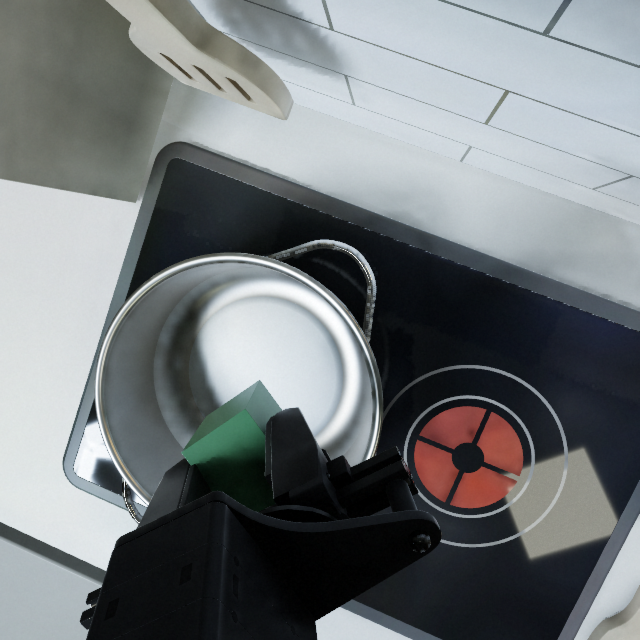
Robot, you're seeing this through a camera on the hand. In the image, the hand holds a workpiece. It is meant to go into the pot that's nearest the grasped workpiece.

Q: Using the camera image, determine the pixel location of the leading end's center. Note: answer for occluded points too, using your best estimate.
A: [262, 437]
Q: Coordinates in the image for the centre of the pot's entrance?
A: [232, 403]
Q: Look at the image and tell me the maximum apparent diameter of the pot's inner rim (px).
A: 283
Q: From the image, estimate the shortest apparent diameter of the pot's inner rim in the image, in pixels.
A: 265
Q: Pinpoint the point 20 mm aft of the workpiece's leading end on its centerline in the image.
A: [255, 457]
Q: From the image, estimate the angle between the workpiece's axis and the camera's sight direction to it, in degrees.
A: 22
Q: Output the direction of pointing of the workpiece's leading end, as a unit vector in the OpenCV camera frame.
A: [0.02, -0.15, 0.99]
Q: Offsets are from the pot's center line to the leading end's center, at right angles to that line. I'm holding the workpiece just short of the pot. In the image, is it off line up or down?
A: down
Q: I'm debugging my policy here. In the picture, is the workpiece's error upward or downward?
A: Downward
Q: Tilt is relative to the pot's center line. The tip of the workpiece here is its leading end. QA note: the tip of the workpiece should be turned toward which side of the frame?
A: Right
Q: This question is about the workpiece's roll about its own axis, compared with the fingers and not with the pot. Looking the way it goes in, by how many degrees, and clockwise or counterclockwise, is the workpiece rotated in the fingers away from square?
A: It's rotated 8° counterclockwise away from square.
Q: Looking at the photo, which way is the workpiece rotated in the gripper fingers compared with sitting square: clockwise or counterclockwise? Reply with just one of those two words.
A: counterclockwise
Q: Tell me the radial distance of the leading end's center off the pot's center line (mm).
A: 17.9
